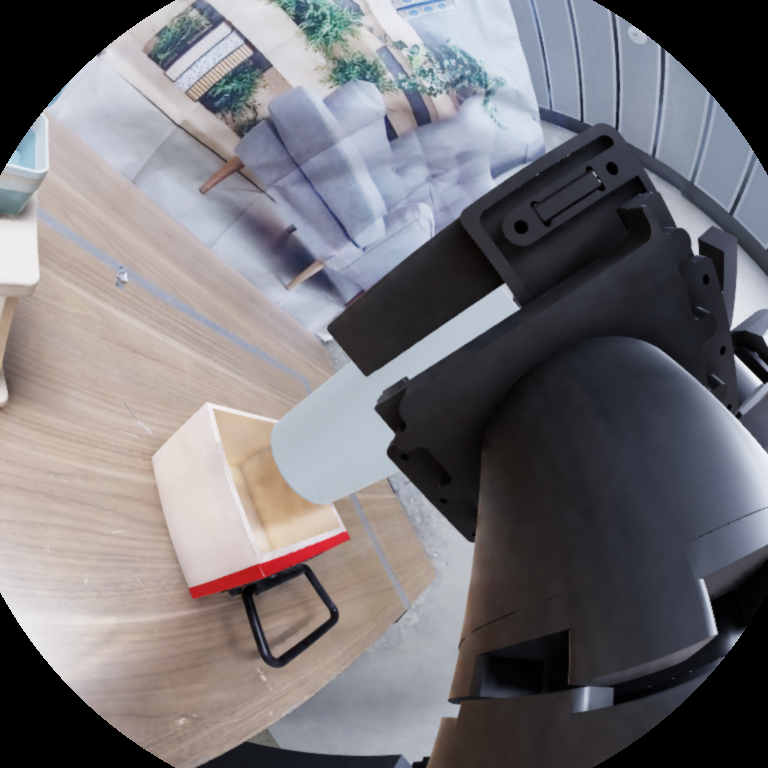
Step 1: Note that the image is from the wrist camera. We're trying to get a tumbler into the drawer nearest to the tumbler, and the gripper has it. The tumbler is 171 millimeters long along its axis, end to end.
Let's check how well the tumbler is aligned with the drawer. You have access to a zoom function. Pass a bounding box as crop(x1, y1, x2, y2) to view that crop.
crop(180, 360, 430, 610)
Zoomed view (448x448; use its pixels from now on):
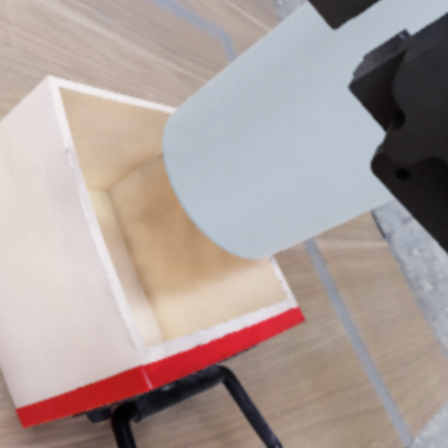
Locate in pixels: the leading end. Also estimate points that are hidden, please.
x=224, y=181
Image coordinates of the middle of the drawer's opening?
x=181, y=208
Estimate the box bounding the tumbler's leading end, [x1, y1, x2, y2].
[160, 106, 280, 260]
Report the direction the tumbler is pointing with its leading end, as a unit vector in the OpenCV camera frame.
[-0.81, 0.54, 0.21]
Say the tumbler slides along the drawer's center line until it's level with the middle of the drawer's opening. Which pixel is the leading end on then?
x=186, y=204
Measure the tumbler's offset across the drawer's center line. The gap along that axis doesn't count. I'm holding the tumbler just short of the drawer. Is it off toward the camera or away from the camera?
It's off away from the camera.
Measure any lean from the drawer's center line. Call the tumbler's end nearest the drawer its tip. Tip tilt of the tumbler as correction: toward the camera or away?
As correction, the tip should be tilted 4° toward the camera.
